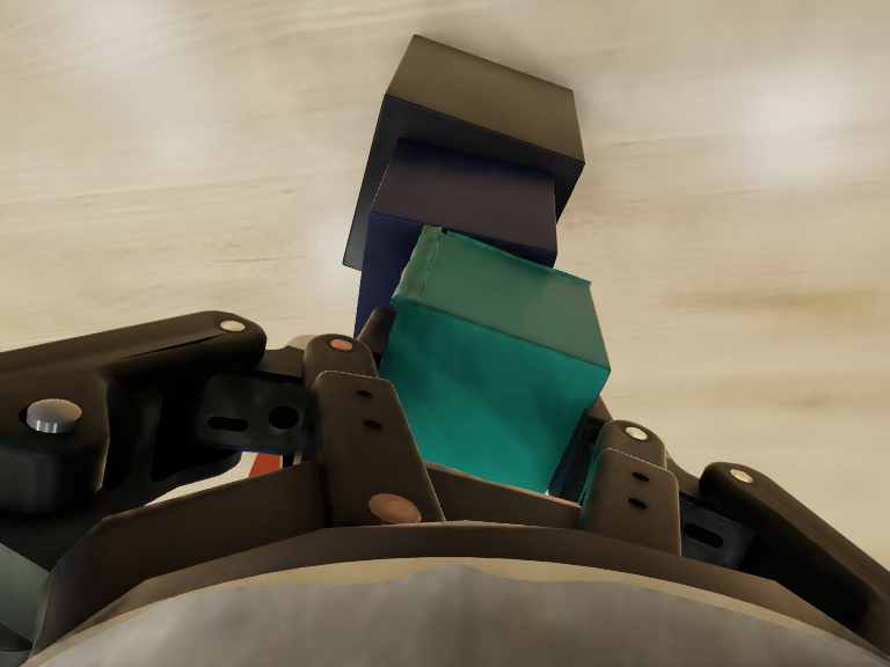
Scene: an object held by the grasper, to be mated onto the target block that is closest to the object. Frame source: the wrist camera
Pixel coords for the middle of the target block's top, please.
[446, 308]

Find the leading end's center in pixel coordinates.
[479, 325]

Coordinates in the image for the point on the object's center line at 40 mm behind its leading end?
[470, 406]

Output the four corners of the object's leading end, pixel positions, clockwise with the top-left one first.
[426, 221], [592, 280], [526, 416], [377, 365]

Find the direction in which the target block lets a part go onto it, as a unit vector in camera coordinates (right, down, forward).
[0.10, -0.62, 0.78]

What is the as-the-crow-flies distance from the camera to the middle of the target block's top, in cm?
18.2 cm

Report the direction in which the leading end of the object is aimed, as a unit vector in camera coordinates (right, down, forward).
[0.09, -0.45, 0.89]

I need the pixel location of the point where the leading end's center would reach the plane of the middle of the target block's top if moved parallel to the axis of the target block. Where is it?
[480, 313]

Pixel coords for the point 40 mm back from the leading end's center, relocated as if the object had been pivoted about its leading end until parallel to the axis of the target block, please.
[468, 434]

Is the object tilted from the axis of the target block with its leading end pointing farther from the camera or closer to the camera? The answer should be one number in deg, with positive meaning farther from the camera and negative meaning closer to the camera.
+11.7

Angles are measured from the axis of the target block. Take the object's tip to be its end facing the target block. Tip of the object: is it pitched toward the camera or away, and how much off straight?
Away, 11.7°

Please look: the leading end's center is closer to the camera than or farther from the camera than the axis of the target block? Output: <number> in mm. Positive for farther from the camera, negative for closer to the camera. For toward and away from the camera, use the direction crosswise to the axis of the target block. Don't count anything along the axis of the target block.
0

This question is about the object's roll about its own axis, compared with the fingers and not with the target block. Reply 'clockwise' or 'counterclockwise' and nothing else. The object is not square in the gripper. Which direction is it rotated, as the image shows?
clockwise

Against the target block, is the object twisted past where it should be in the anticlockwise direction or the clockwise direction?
clockwise

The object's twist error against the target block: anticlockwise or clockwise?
The twist error is clockwise.

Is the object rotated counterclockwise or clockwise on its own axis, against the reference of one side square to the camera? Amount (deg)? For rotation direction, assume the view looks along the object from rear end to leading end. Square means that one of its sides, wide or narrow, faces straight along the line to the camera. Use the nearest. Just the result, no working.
Clockwise, 14.4°
